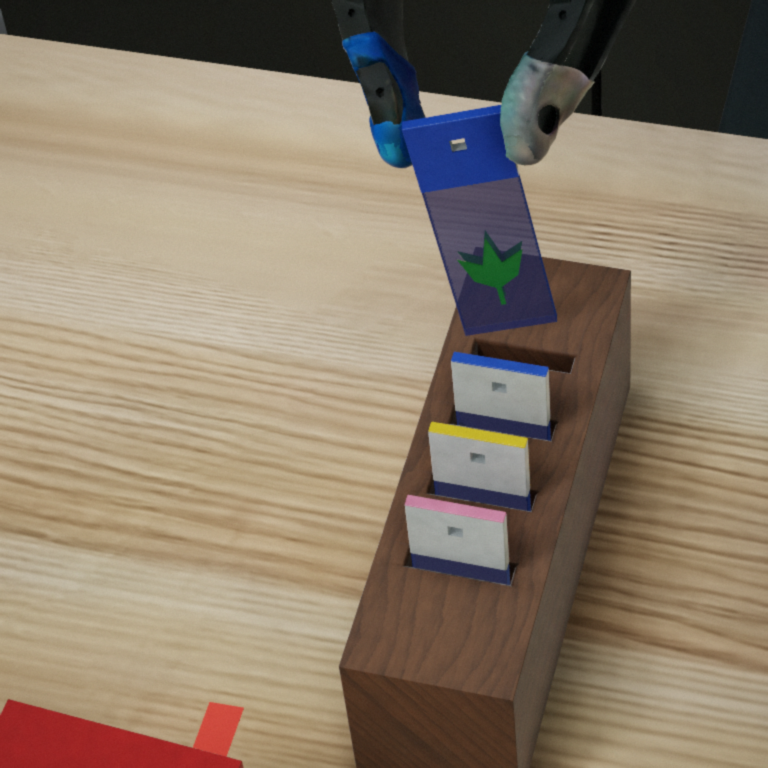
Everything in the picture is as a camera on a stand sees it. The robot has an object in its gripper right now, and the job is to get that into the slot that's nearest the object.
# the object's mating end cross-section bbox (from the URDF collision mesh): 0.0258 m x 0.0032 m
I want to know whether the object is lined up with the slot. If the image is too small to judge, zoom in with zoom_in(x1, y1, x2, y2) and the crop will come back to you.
zoom_in(300, 10, 750, 460)
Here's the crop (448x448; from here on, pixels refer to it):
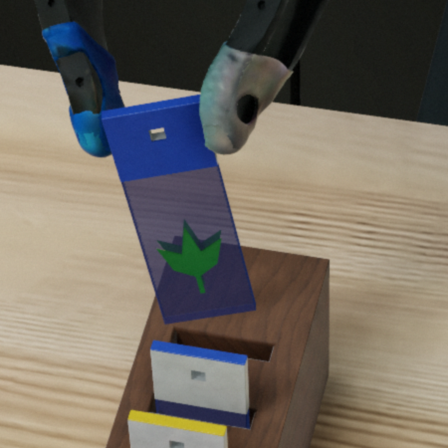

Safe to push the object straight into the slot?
No. Swing the object's rear end 9.3° right and 6.4° towards the camera, pivoting on its lower end. Roll it 14.8° clockwise, as seen from its rear end. Shift the object 2.9 mm right. Then slide it straight in.

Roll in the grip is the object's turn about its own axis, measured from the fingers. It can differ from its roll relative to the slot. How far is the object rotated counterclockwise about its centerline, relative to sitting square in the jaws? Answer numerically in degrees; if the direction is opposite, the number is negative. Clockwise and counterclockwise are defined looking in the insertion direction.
14.9

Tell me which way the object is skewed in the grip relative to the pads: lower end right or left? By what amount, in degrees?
1.0° right
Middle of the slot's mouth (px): (222, 344)
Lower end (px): (210, 314)
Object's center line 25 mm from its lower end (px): (191, 249)
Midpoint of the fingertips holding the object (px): (155, 173)
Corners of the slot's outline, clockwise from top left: (175, 327), (275, 343), (270, 361), (169, 344)
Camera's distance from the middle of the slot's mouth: 68.7 cm
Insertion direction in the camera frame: [0.08, 0.62, 0.78]
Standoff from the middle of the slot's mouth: 13.4 mm
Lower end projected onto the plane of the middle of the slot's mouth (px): (211, 344)
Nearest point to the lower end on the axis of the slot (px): (220, 313)
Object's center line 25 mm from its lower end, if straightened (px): (206, 254)
